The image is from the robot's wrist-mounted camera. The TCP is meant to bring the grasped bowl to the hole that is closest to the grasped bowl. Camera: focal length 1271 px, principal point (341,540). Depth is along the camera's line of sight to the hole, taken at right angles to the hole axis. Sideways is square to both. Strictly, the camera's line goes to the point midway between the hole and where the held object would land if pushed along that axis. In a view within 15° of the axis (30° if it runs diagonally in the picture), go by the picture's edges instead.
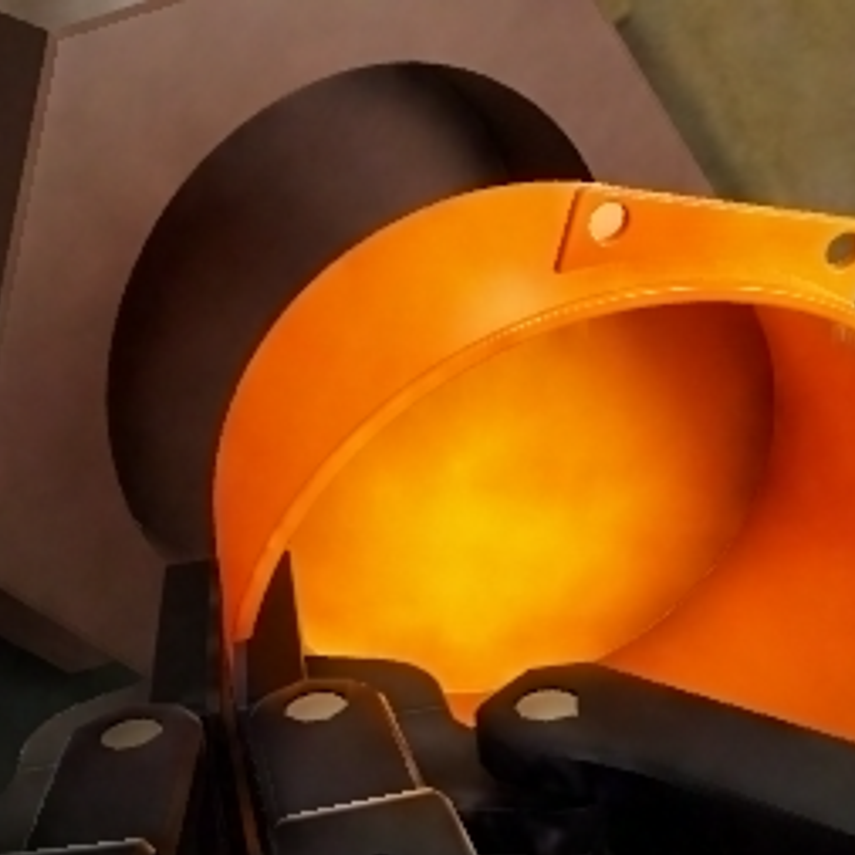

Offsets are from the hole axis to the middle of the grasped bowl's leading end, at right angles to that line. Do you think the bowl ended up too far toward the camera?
No
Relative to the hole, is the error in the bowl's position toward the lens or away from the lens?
Away from the lens
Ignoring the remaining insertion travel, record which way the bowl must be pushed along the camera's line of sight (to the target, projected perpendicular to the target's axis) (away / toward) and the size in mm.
Toward, 5 mm
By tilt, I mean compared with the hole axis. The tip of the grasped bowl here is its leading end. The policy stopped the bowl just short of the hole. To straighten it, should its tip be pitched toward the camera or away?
Its tip should be pitched toward the camera.
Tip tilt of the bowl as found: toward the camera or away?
As found, the tip is tilted 12° away from the camera.
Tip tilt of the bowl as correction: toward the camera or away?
As correction, the tip should be tilted 12° toward the camera.
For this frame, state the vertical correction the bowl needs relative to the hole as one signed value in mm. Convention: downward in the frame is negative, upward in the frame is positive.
+2 mm
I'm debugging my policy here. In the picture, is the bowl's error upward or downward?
Downward
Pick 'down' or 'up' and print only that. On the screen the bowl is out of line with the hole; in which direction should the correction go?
up
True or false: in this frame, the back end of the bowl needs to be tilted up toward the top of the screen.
True
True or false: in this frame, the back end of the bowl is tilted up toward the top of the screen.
False
